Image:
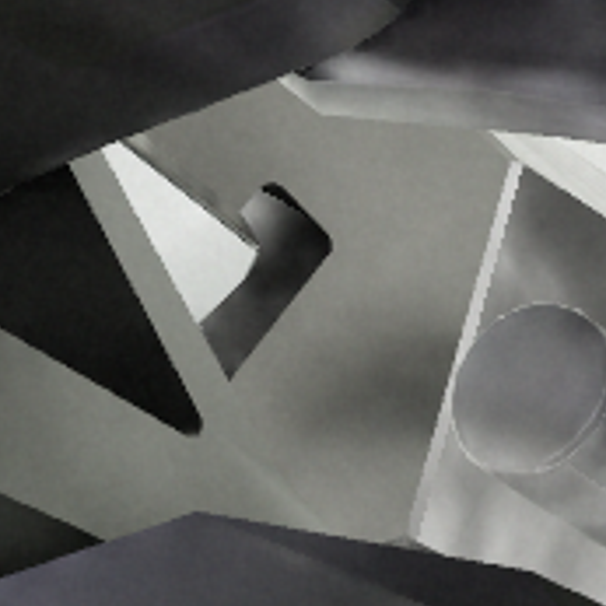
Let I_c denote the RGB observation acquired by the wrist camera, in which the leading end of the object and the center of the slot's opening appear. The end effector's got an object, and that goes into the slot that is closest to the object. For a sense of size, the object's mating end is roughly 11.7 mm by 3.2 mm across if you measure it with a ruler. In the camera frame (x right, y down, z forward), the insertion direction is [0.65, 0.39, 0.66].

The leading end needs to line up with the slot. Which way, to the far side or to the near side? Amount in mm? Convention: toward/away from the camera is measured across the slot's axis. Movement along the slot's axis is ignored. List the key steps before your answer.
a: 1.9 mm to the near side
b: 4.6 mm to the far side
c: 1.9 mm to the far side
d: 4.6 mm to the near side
Leading end at (190, 304), slot at (217, 317)
Gap along the axis ≈ 6.6 mm
Pushed straight in, it lands at (265, 344)
Its miss has a component of 55.0 px to the near side
Scale that way ≈ 12.05 px/mm
Offset = 55.0 / 12.05 = 4.6 mm
So: b
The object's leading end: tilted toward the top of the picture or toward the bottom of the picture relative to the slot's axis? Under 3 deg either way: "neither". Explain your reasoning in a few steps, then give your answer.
Leading end at (190, 304)
10 mm back along its center line: (75, 219)
If it were straight, that would be at (69, 240)
The difference has a component of 22.1 px toward the top of the picture
At about 18.75 px/mm, that's 22.1 / 18.75 = 1.2 mm
Its back end leans asin(1.2 / 10) = 7° that way, so its leading end points toward the bottom of the picture
So: down
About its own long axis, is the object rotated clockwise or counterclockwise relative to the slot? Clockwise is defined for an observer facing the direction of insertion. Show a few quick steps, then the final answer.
Across its leading end, its midline runs from (118, 369) to (264, 239)
Matched to the slot, that would run from (123, 378) to (258, 230)
So it's rolled about 9° clockwise
So: clockwise
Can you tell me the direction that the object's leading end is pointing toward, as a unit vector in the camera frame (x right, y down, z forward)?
[0.61, 0.50, 0.61]
